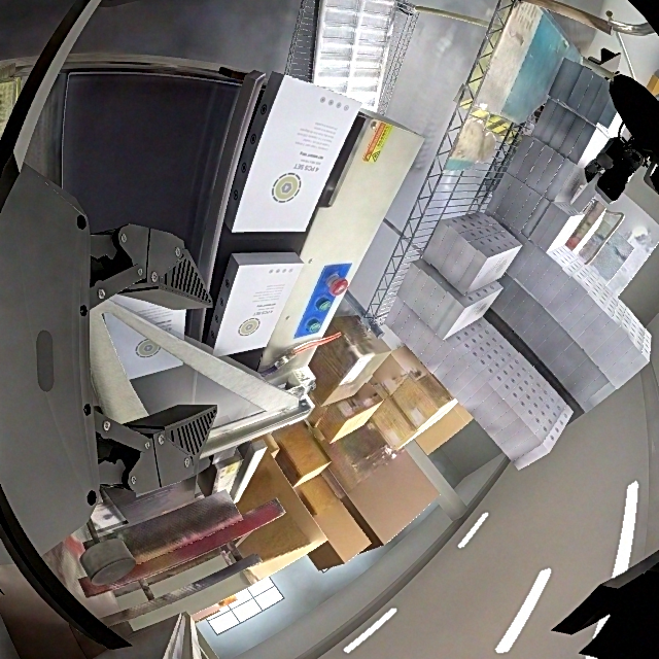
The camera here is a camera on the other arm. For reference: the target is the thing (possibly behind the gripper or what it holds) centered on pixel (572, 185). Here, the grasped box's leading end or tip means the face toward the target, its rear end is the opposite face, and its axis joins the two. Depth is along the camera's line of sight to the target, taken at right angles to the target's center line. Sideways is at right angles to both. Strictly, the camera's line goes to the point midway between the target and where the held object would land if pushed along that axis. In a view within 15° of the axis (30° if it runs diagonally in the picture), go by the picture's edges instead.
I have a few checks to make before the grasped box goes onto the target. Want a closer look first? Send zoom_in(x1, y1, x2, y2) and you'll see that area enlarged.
zoom_in(520, 110, 630, 220)
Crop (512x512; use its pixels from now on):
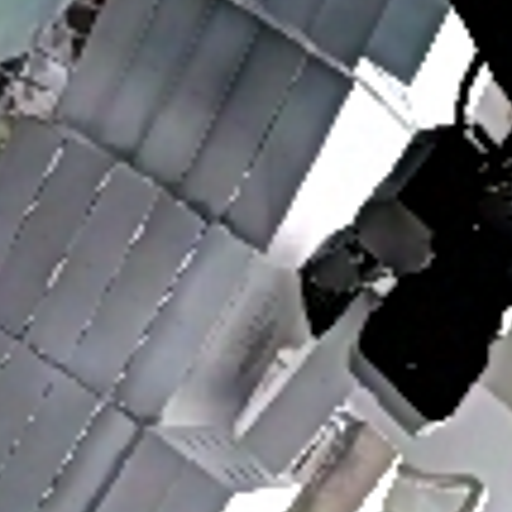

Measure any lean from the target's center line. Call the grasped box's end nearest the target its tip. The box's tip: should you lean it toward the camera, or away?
away

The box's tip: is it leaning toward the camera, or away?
toward

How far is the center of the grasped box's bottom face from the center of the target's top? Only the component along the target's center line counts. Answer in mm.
Can't tell exactly at this size: roughly 0 to 41 mm. A closer look would help.
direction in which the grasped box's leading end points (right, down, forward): [-0.66, -0.71, 0.23]

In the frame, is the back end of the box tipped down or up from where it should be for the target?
down

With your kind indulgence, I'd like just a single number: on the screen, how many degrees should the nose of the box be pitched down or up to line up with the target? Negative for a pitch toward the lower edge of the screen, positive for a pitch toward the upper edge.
-7°

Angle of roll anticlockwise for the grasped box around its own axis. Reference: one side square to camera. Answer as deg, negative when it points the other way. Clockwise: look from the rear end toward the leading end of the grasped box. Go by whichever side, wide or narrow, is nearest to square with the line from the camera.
-2
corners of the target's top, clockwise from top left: (256, 251), (321, 280), (233, 426), (152, 428)
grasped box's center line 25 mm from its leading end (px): (329, 392)

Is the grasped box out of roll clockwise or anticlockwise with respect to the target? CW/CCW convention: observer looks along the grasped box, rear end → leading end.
clockwise
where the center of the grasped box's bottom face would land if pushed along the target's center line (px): (258, 331)
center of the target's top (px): (245, 348)

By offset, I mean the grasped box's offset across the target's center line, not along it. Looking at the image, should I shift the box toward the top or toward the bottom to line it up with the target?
Shift it toward the bottom of the image.

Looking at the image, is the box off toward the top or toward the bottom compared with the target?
It's off toward the top of the image.
